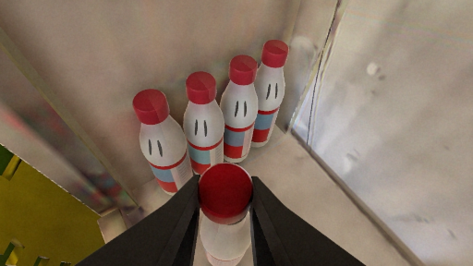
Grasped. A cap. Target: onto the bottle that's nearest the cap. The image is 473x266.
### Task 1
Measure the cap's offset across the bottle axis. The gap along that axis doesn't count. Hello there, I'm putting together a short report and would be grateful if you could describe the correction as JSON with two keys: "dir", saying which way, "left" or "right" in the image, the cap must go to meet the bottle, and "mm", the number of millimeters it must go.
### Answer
{"dir": "right", "mm": 2.8}
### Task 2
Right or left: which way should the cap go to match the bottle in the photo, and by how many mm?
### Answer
Right, 2.8 mm
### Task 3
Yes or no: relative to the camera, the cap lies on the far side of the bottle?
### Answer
No
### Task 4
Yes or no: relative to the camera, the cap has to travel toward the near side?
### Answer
No
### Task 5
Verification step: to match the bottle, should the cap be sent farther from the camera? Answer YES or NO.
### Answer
YES
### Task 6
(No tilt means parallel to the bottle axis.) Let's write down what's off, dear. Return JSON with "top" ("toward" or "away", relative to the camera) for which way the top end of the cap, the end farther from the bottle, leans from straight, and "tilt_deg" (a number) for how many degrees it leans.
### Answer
{"top": "toward", "tilt_deg": 5}
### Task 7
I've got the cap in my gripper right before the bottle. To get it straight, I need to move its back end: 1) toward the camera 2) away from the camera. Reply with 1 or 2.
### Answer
2
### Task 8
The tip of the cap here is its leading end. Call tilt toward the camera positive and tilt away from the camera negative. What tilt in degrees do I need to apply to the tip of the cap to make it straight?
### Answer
+5°
